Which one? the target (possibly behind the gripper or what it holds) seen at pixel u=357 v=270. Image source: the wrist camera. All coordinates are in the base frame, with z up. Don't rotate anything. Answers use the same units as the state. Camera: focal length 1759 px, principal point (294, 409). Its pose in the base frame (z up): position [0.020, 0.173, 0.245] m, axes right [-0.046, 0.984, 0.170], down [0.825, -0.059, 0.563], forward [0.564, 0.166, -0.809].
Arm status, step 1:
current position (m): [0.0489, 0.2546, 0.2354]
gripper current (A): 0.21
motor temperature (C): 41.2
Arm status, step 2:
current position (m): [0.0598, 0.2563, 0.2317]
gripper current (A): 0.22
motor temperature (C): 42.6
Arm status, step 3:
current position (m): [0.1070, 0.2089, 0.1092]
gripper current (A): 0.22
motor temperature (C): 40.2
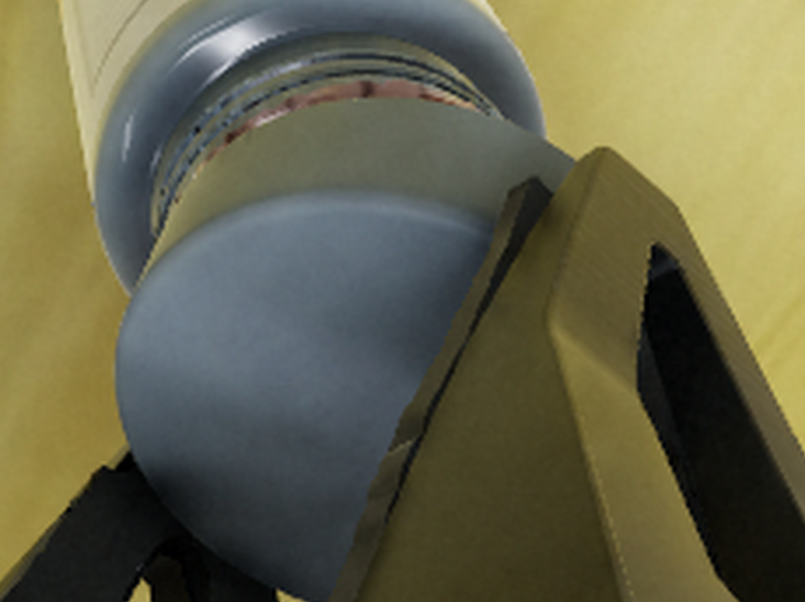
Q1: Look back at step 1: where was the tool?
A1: [0.0489, 0.2546, 0.2354]
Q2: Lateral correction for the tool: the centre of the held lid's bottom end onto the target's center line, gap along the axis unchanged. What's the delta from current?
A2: [0.0000, -0.0028, 0.0000]
